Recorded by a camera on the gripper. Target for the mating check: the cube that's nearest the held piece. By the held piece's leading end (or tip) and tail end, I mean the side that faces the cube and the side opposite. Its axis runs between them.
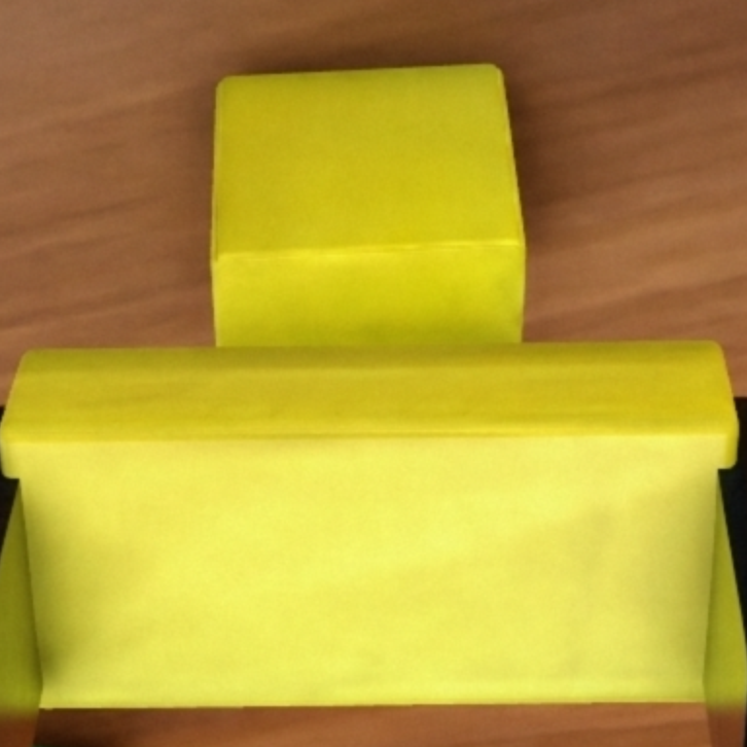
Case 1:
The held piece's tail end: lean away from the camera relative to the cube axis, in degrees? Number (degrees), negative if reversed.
-11.3
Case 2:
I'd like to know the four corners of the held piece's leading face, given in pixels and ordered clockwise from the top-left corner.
(21, 344), (722, 334), (702, 611), (54, 617)
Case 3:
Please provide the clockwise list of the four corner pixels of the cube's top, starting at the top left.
(200, 253), (527, 237), (521, 476), (224, 491)
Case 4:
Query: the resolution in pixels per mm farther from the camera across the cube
8.1
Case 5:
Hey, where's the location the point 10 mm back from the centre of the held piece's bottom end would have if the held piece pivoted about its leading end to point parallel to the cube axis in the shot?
(378, 560)
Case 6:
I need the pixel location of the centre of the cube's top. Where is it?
(368, 370)
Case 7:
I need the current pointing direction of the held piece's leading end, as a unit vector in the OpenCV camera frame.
[0.02, -0.54, 0.84]
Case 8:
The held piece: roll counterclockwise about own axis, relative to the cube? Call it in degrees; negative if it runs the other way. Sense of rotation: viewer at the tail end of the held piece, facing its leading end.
-0.5
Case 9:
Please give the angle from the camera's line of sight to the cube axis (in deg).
39.9 deg
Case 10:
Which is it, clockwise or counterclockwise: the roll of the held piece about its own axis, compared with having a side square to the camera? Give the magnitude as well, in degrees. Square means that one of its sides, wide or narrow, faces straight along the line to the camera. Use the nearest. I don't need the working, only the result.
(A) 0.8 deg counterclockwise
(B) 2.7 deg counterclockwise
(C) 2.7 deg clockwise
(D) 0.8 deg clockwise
B
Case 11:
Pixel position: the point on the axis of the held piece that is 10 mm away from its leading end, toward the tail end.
(372, 543)
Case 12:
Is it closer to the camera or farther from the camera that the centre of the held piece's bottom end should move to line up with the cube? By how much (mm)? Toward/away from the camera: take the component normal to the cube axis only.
Closer, 0.1 mm
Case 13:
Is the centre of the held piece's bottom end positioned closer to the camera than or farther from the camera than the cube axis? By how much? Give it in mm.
Farther, 0.1 mm
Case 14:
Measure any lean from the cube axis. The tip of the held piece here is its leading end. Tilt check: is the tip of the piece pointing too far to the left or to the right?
right
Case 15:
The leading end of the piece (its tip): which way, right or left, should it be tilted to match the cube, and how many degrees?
Left, 2.6°
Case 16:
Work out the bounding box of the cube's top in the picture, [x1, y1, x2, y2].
[200, 237, 527, 491]
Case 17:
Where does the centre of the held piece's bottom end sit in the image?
(373, 482)
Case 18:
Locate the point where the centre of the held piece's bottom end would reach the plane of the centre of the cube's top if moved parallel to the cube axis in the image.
(367, 371)
